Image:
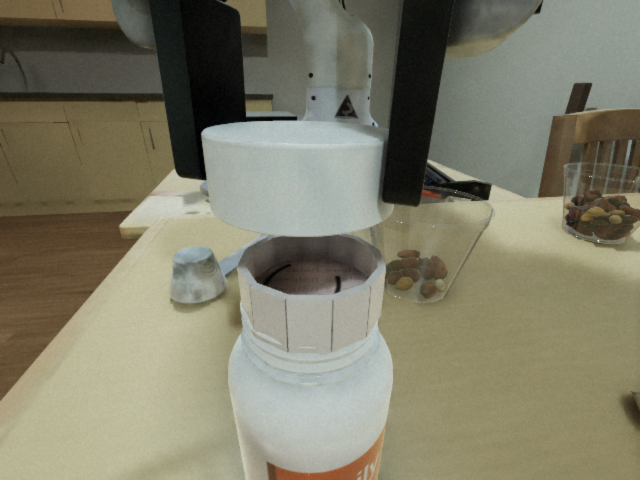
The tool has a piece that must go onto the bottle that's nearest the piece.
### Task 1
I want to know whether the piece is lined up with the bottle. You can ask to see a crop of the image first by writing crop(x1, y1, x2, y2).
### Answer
crop(150, 90, 420, 360)
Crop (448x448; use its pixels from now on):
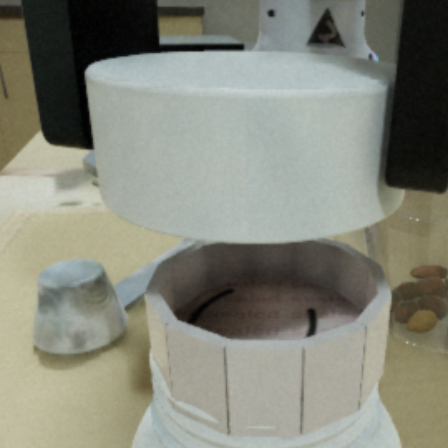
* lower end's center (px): (254, 182)
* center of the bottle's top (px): (269, 277)
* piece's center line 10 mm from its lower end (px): (254, 115)
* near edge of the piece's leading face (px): (252, 245)
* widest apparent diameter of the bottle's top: 247 px
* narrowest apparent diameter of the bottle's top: 118 px
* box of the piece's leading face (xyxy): [100, 145, 403, 245]
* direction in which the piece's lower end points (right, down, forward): [-0.02, 0.90, 0.43]
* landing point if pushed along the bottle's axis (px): (255, 270)
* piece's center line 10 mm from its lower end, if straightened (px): (253, 115)

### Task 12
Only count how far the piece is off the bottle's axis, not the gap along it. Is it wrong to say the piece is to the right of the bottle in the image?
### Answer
Yes

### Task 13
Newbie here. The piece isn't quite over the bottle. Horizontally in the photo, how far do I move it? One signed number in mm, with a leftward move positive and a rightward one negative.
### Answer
-2.1 mm

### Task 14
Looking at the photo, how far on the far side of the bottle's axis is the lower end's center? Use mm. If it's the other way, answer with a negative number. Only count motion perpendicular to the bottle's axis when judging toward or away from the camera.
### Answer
2.7

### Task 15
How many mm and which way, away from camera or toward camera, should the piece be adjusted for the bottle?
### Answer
2.7 mm toward the camera.

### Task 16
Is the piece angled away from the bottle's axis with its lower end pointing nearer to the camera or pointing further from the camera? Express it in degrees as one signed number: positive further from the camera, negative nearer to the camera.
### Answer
1
